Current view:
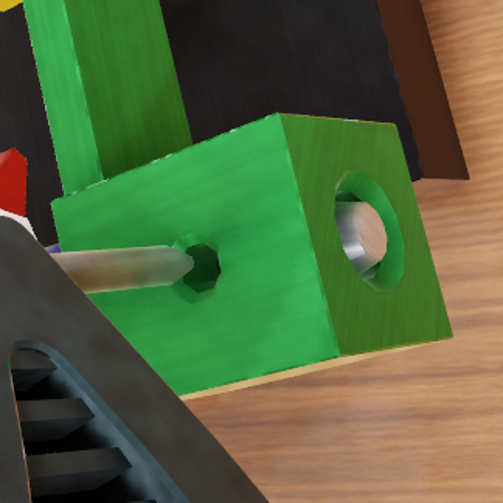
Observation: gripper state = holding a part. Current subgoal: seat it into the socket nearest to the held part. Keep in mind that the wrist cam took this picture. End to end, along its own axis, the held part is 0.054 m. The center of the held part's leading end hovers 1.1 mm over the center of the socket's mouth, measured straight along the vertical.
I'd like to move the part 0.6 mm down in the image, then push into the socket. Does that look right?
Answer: Yes. It's already straight, so go ahead.
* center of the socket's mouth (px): [194, 268]
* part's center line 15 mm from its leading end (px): [106, 270]
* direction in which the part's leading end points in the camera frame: [0.67, -0.01, 0.75]
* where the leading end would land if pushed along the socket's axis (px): [194, 262]
